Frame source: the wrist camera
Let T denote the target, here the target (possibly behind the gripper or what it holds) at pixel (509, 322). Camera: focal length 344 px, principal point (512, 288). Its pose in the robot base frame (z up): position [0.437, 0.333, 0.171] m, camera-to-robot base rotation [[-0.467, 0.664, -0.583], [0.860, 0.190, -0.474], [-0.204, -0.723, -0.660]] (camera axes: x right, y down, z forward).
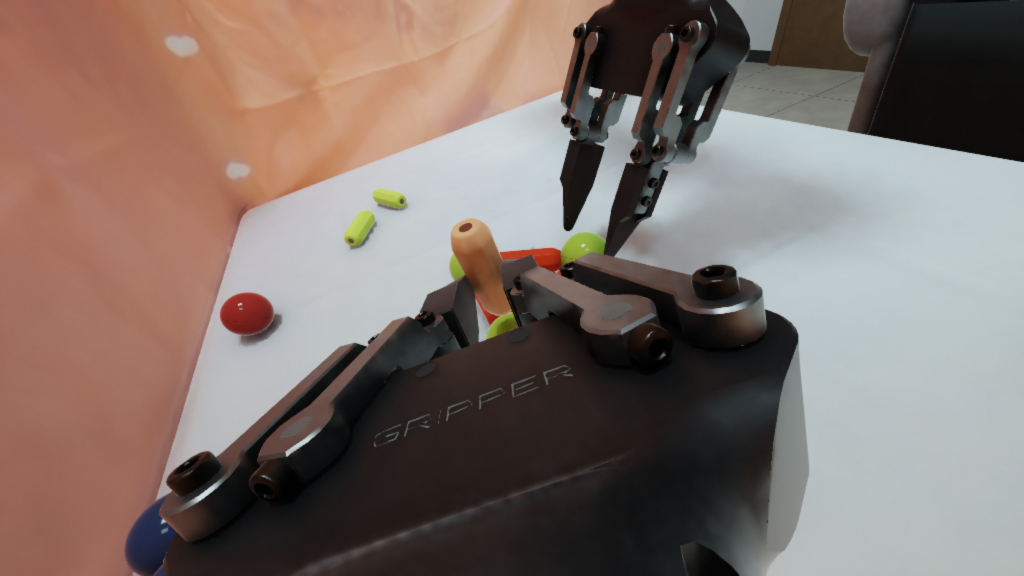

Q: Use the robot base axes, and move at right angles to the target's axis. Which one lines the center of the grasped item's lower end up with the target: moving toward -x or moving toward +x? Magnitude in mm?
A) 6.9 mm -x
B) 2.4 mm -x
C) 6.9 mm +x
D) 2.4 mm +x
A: B
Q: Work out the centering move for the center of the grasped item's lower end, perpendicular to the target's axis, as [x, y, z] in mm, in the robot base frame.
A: [-2.4, -1.4, 0.0]
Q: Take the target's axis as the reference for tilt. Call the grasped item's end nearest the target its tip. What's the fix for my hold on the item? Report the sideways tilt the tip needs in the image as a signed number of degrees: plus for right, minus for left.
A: -5.5°
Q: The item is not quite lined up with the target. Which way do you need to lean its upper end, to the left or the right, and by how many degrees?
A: To the right, 5.5°
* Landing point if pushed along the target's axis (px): (509, 326)
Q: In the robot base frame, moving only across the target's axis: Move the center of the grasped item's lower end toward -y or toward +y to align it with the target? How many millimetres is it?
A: 1.4 mm -y
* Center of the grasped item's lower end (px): (503, 306)
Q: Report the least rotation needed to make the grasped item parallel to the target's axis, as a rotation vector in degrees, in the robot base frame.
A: [-3, -5, 0]
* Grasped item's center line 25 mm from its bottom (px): (486, 271)
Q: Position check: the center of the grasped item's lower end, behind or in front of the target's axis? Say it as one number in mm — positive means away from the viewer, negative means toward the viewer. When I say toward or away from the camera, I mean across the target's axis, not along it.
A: -2.7
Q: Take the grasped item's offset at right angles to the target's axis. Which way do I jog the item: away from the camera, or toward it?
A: away
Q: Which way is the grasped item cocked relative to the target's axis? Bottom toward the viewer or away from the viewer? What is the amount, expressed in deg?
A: 1.5° away
